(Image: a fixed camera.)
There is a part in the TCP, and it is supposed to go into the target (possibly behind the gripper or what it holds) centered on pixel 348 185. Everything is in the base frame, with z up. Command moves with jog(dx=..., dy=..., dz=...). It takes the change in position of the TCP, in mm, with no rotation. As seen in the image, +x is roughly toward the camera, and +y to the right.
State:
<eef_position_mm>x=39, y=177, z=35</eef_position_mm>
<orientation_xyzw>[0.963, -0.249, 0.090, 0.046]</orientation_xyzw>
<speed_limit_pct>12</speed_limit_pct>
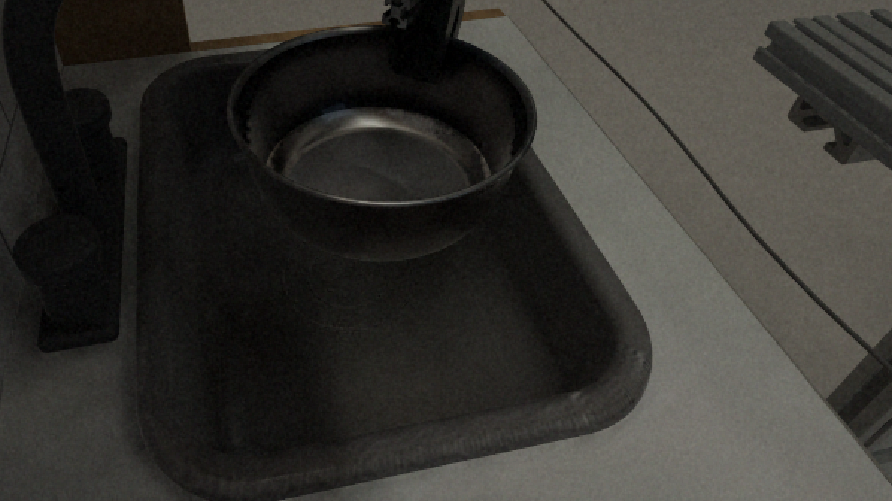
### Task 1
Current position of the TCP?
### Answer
x=39, y=177, z=35
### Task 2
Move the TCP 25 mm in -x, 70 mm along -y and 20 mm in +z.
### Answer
jog(dx=-25, dy=-70, dz=20)
